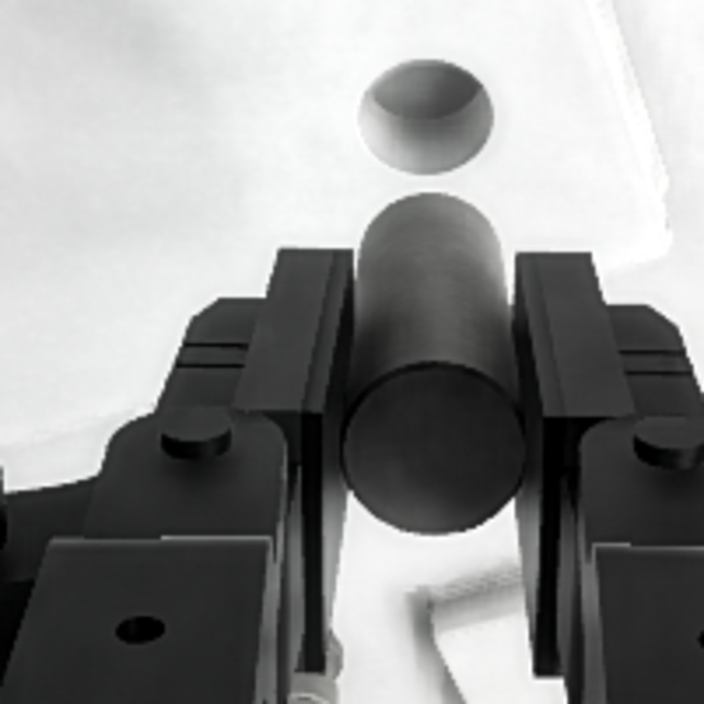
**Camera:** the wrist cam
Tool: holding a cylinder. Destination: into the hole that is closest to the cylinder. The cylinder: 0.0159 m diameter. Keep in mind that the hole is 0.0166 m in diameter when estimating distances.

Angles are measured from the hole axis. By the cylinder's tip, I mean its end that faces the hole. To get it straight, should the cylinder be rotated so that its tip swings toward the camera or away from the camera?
Toward the camera
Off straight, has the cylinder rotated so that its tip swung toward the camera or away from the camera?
Away from the camera
